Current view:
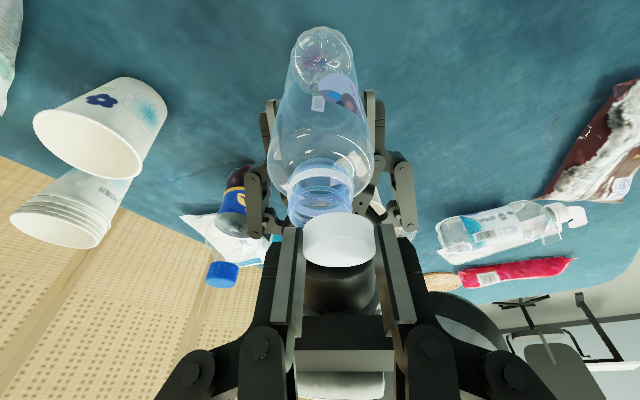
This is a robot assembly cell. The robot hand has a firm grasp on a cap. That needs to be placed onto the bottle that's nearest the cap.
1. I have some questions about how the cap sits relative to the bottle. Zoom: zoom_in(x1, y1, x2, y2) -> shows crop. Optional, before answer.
zoom_in(260, 140, 420, 300)
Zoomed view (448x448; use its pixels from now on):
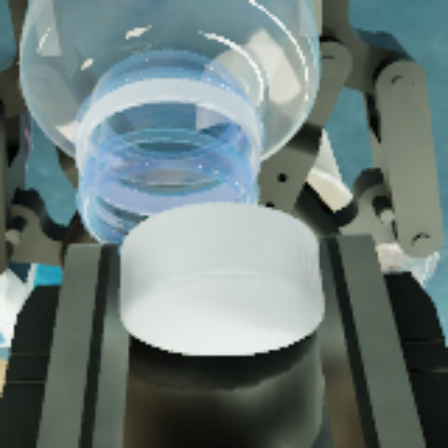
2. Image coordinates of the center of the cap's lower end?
(218, 253)
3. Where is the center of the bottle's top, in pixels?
(167, 218)
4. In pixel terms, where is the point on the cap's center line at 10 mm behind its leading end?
(220, 311)
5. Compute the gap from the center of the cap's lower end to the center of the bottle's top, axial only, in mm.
2.8
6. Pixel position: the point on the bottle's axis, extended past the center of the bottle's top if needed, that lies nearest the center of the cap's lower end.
(167, 232)
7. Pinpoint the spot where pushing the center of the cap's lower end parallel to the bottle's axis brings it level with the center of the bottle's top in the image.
(218, 238)
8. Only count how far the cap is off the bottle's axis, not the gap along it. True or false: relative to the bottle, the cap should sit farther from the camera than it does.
False
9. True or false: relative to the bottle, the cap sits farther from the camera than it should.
True
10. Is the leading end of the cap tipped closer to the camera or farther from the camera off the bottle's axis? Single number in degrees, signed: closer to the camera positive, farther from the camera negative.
+4.7
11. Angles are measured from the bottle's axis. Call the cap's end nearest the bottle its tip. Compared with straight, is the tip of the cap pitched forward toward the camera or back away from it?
The tip is pitched forward toward the camera.
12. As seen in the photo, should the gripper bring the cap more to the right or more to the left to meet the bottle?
It should bring it more to the left.
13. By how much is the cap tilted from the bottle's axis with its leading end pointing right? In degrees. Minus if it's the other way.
+0.2
